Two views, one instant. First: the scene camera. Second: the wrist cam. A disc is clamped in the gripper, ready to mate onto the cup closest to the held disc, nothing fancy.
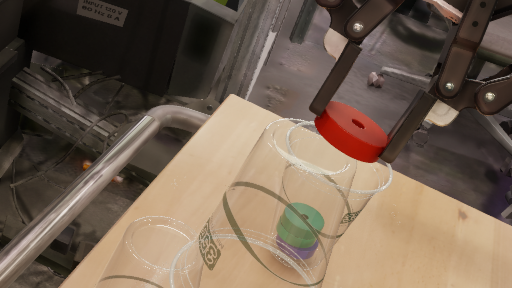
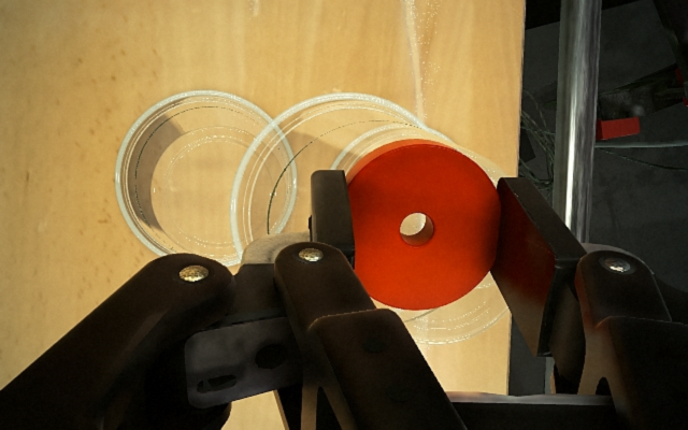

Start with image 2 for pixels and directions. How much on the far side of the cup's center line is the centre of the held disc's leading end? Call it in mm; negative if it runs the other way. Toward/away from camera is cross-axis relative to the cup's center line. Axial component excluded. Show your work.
Image 2: leading end at (412, 219), cup at (440, 246)
Image 1: leading end at (346, 139), cup at (309, 150)
Let g be the gap along the axis, d the offset away from image 2's camera, and s the offset downward in image 2
s ≈ -4.1 mm
In image 2 it looks -8.1 mm out along the axis: 0.37 g + 0.93 d + 0.03 s = -8.1
In image 1 it looks 12.3 mm out along the axis: 0.87 g + 0.17 d + 0.47 s = 12.3
Solving: g = 19.5 mm, d = -16.4 mm
Answer: -16.4
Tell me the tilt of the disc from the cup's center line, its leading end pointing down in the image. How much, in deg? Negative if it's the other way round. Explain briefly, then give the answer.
Leading end at (412, 219)
10 mm back along its center line: (420, 229)
If it were straight, that would be at (426, 223)
The difference has a component of 8.0 px down in the image
At about 4.65 px/mm, that's 8.0 / 4.65 = 1.7 mm
Its tail end leans asin(1.7 / 10) = 10° that way, so its leading end points up in the image
Answer: -10
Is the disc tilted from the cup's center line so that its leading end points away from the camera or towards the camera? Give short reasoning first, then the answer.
Leading end at (412, 219)
10 mm back along its center line: (420, 229)
If it were straight, that would be at (426, 223)
The difference has a component of 3.8 px towards the camera
At about 4.4 px/mm, that's 3.8 / 4.4 = 0.9 mm
Its tail end leans asin(0.9 / 10) = 5° that way, so its leading end points away from the camera
Answer: Away
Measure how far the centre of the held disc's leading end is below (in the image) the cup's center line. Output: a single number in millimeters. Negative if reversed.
-4.1
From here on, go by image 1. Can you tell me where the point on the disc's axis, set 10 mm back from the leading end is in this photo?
(356, 123)
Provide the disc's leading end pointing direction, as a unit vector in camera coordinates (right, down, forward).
[-0.48, 0.78, 0.41]
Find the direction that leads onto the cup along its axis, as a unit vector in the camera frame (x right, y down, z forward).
[-0.32, 0.79, 0.52]
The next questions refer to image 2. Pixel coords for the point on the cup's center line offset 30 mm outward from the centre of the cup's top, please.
(487, 264)
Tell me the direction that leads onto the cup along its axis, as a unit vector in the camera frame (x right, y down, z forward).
[-0.22, -0.09, 0.97]
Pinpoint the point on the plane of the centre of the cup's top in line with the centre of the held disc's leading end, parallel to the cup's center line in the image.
(388, 211)
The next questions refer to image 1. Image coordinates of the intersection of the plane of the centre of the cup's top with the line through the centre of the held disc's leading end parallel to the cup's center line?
(331, 170)
